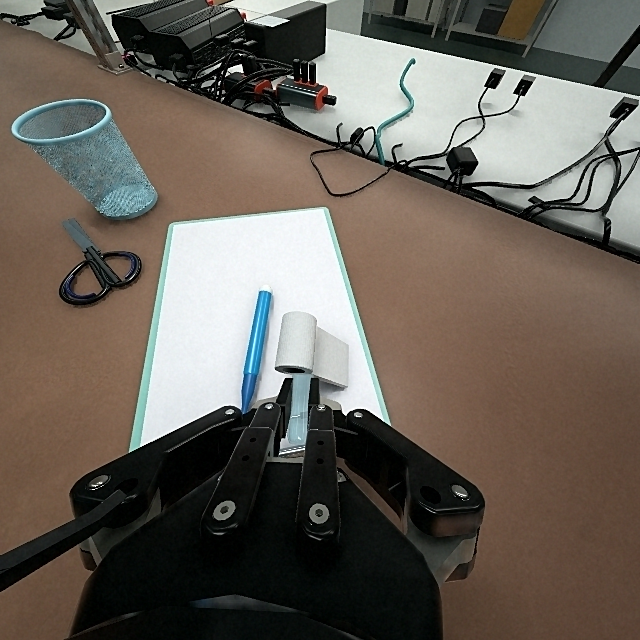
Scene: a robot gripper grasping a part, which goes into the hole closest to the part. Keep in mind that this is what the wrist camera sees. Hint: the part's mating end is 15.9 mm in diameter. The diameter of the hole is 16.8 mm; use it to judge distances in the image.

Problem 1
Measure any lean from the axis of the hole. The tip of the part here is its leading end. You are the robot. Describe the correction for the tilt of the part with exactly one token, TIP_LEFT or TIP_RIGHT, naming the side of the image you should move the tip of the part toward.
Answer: TIP_RIGHT
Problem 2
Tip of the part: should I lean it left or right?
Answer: Right.
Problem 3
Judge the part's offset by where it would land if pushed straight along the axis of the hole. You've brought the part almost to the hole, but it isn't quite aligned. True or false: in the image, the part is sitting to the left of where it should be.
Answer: False
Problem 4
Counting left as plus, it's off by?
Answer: -7.3 mm
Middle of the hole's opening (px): (293, 370)
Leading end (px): (303, 374)
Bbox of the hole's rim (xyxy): [282, 367, 304, 373]
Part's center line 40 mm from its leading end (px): (299, 434)
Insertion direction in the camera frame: [0.06, -0.89, 0.45]
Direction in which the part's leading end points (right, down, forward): [0.05, -0.95, 0.32]
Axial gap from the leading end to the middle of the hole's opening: 2.0 mm
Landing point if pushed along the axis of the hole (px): (303, 371)
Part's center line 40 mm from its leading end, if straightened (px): (297, 435)
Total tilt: 8°
